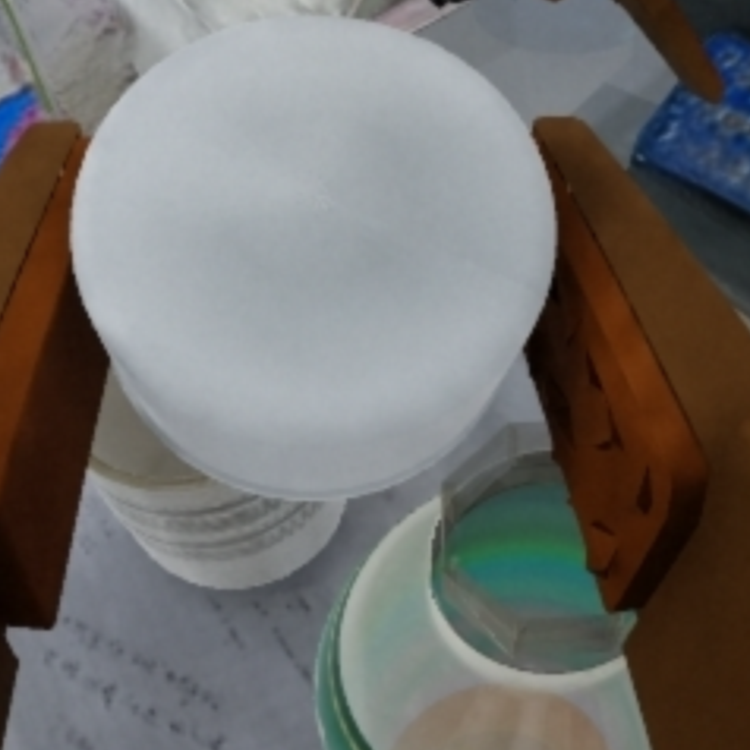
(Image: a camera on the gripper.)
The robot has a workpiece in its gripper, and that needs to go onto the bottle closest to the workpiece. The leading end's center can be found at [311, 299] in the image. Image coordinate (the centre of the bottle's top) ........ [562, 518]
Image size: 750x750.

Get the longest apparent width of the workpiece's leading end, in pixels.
405 px
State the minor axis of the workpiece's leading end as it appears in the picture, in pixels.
371 px
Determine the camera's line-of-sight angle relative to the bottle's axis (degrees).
27.7 deg
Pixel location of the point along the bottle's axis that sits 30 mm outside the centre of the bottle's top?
[595, 315]
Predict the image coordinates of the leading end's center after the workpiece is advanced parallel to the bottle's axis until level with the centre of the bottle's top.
[354, 490]
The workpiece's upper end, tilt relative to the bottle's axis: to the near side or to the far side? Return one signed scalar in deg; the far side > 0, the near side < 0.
-20.2
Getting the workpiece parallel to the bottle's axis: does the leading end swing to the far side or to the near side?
Near side
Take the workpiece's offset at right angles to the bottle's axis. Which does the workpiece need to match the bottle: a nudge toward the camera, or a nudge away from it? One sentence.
It needs a nudge toward the camera.
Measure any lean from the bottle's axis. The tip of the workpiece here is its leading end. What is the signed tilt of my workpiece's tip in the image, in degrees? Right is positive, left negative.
-10.4°
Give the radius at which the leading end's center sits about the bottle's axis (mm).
20.7 mm
